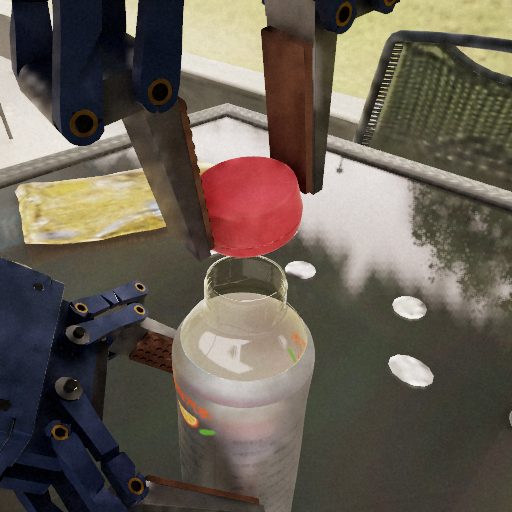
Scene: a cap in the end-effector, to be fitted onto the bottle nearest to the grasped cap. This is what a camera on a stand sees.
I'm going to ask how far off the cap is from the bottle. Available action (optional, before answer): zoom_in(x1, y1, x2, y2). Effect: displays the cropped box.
zoom_in(150, 140, 370, 360)
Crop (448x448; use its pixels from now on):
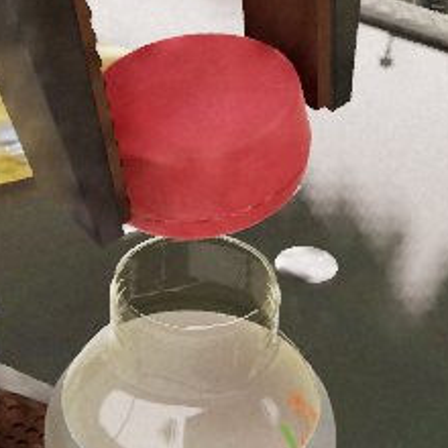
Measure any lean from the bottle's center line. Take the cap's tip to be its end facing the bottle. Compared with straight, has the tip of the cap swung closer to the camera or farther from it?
farther
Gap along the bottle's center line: 18.1 mm
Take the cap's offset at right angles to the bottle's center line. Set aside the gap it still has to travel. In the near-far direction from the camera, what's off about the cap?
It's too far from the camera.
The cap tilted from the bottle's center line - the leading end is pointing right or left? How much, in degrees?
Right, 9°
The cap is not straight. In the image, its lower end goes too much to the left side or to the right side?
right
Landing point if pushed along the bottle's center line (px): (200, 253)
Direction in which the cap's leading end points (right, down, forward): [0.12, 0.72, 0.68]
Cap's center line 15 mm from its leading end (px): (191, 103)
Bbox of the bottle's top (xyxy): [114, 231, 276, 328]
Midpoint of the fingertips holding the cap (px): (196, 136)
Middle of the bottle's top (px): (195, 277)
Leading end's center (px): (203, 171)
